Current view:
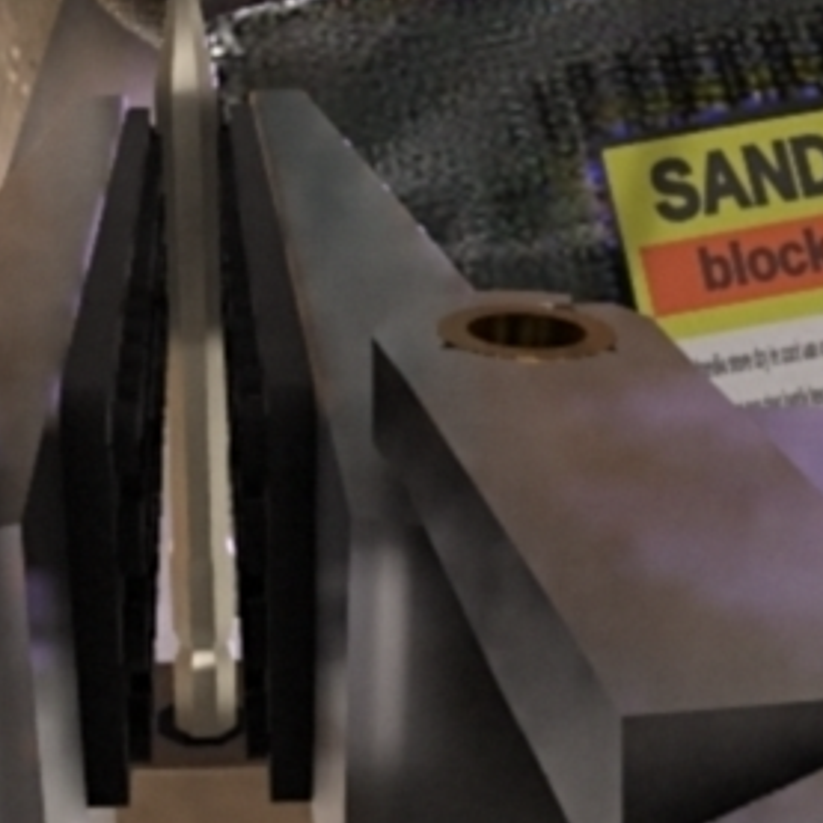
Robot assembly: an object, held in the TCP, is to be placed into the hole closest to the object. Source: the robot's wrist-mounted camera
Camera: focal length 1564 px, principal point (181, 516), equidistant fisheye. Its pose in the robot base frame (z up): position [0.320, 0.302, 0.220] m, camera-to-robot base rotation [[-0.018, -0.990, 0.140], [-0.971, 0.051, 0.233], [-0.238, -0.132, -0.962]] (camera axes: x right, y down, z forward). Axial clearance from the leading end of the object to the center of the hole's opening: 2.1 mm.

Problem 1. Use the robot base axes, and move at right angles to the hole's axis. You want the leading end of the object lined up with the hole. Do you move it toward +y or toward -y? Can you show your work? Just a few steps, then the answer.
Move to the right ≈ -0.4 mm, along [0.01, -0.97, -0.22]
Move further from the camera ≈ 2.6 mm, along [0.57, 0.19, -0.80]
y: -0.4 × -0.97 + 2.6 × 0.19 = 0.9 mm
Final answer: +y
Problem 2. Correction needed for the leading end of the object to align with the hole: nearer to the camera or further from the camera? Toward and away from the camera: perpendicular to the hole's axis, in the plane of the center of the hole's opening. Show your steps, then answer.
Leading end at (205, 718), hole at (201, 721)
Gap along the axis ≈ 2.1 mm
Pushed straight in, it lands at (206, 735)
Its miss has a component of 14.2 px nearer to the camera
Scale that way ≈ 5.47 px/mm
Offset = 14.2 / 5.47 = 2.6 mm
Final answer: Further
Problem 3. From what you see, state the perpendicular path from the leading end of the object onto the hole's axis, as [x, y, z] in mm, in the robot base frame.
[1.5, 0.9, -2.0]
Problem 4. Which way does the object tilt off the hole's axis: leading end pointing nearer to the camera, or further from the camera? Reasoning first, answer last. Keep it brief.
Leading end at (205, 718)
50 mm back along its center line: (191, 250)
If it were straight, that would be at (192, 235)
The difference has a component of 13.5 px nearer to the camera
At about 3.26 px/mm, that's 13.5 / 3.26 = 4.1 mm
Its rear end leans asin(4.1 / 50) = 5° that way, so its leading end points further from the camera
Final answer: Further
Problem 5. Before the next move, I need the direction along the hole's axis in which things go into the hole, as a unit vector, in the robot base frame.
[-0.82, 0.12, -0.55]
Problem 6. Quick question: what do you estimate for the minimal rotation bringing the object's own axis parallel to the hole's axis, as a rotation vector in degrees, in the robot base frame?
[0, 5, 1]
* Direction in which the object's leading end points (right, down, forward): [0.03, 0.86, 0.52]
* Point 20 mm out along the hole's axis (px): (196, 549)
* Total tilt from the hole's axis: 5 deg
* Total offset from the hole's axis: 2.6 mm
